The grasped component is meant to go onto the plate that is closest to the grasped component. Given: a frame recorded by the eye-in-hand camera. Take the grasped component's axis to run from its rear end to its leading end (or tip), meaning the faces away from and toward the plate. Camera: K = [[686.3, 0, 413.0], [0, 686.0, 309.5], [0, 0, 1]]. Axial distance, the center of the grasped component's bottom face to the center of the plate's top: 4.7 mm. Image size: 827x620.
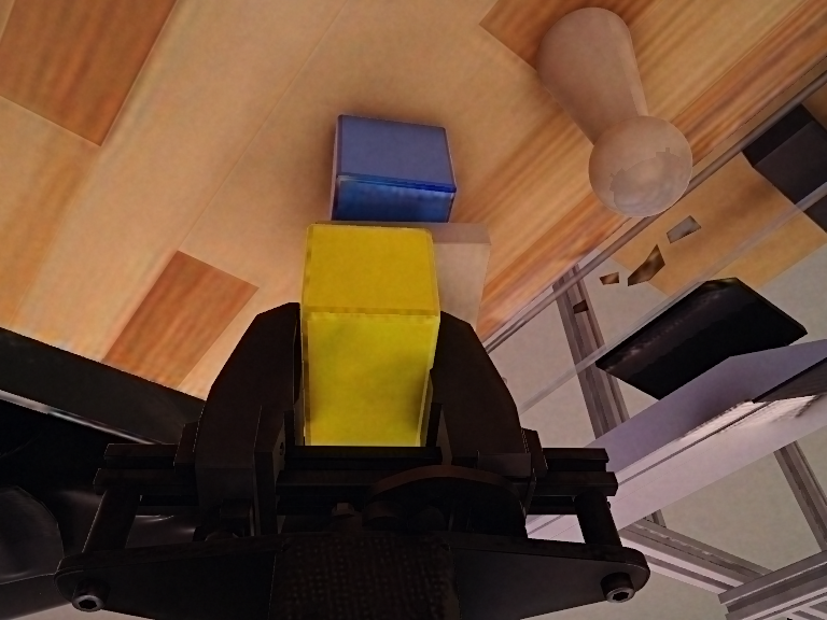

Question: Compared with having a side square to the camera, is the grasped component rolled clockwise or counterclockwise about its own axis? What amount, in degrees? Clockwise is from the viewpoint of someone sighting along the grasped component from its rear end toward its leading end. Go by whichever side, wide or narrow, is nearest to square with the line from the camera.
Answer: Clockwise, 2 degrees
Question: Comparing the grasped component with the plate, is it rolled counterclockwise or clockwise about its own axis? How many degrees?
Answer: Clockwise, 1 degree
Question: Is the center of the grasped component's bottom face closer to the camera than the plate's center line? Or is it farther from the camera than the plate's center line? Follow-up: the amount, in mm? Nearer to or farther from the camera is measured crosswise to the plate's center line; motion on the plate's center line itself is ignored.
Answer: Closer, 2.1 mm
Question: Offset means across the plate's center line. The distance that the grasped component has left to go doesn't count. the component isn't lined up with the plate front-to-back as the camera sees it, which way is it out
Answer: forward, toward the camera
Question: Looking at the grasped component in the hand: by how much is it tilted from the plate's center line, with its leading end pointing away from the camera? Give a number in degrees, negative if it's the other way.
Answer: 1
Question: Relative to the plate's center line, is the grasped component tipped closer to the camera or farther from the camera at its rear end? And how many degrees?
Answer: Closer, 1 degree
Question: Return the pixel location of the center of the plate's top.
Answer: (399, 309)
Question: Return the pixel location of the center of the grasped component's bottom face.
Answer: (365, 317)
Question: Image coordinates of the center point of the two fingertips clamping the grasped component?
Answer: (365, 340)
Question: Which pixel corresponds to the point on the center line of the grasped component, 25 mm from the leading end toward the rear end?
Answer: (365, 395)
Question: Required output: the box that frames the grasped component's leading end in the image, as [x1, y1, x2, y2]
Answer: [307, 220, 432, 392]
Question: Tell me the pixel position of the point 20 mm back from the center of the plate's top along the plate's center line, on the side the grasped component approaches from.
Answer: (402, 367)
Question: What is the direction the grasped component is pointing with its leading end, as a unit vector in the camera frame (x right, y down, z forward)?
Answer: [-0.05, -0.70, 0.71]
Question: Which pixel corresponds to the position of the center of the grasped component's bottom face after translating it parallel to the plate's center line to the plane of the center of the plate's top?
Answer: (365, 304)
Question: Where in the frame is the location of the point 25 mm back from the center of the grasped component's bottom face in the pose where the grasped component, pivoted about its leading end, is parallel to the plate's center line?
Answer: (366, 395)
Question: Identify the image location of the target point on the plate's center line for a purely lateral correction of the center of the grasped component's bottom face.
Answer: (400, 322)
